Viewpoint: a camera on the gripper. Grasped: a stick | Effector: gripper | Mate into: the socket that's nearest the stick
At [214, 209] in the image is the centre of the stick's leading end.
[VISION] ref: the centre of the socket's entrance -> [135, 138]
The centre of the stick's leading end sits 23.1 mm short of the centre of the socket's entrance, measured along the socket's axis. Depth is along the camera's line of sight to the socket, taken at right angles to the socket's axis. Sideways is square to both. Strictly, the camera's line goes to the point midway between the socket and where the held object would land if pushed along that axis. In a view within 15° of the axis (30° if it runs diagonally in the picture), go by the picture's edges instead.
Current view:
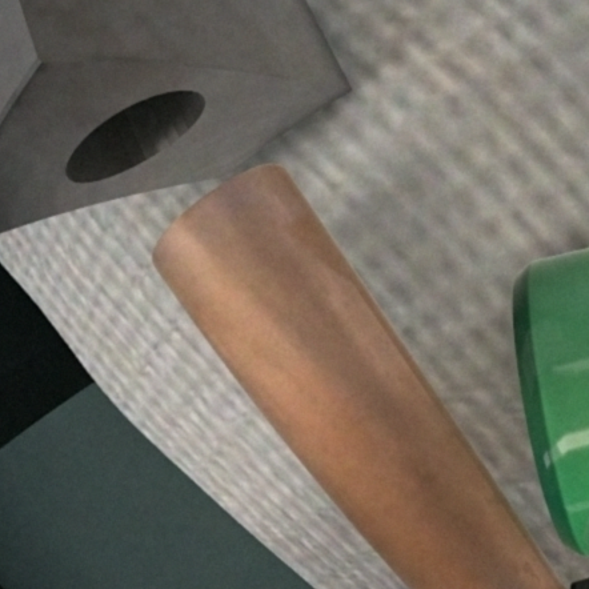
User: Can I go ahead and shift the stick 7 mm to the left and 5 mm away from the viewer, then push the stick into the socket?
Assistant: No. Tilt the stick's tail end 7° to the left, pivoting on its leading end. Then make that move, and guide it straight in.
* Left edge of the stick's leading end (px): [148, 258]
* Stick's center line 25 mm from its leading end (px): [288, 316]
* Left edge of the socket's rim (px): [68, 180]
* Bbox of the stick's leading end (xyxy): [147, 159, 280, 258]
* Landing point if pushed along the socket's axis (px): [166, 110]
